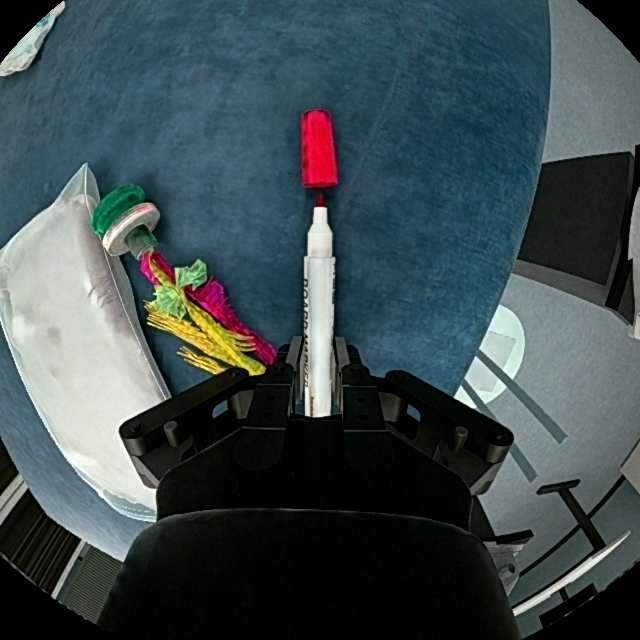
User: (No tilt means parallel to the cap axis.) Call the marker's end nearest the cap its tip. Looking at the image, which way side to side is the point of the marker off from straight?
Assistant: Right
